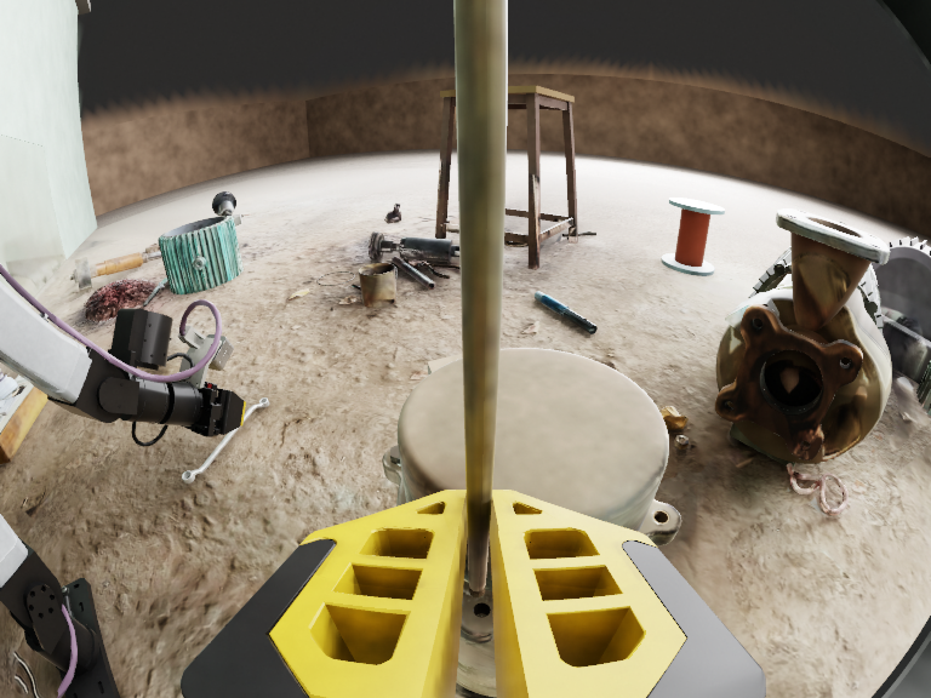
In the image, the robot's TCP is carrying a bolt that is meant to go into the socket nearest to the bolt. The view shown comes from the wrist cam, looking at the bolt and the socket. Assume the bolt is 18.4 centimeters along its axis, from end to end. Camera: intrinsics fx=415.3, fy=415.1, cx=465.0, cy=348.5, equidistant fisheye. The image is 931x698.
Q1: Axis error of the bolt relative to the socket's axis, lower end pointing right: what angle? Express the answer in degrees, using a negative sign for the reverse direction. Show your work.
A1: Lower end at [477, 591]
50 mm back along its center line: [478, 526]
If it were straight, that would be at [477, 501]
The difference has a component of 1.4 px right
At about 4.15 px/mm, that's 1.4 / 4.15 = 0.3 mm
Its top leans asin(0.3 / 50) = 0° that way
Final answer: 0
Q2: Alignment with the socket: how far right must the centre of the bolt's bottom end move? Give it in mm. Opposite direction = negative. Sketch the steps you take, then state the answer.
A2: Lower end at [477, 591], socket at [481, 610]
Gap along the axis ≈ 8.2 mm
Pushed straight in, it lands at [477, 601]
Its miss has a component of 4.9 px left
Scale that way ≈ 2.88 px/mm
Offset = 4.9 / 2.88 = 1.7 mm
Final answer: 1.7
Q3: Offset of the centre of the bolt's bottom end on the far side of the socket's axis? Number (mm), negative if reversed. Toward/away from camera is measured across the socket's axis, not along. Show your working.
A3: Lower end at [477, 591], socket at [481, 610]
Gap along the axis ≈ 8.2 mm
Pushed straight in, it lands at [477, 601]
Its miss has a component of 9.0 px away from the camera
Scale that way ≈ 2.45 px/mm
Offset = 9.0 / 2.45 = 3.7 mm
Final answer: 3.7
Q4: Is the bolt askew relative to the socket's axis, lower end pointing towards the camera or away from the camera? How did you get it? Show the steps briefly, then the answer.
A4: If it were straight, the bolt would be seen about 27° from end-on
It's seen about 18° from end-on
Its top leans 27 - 18 = 9° towards the camera, so its lower end points away from the camera
Final answer: Away
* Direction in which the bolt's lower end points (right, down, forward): [0.02, 0.78, 0.62]
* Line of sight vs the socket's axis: 24 degrees
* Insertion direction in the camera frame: [0.02, 0.87, 0.50]
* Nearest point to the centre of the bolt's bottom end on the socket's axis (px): [482, 600]
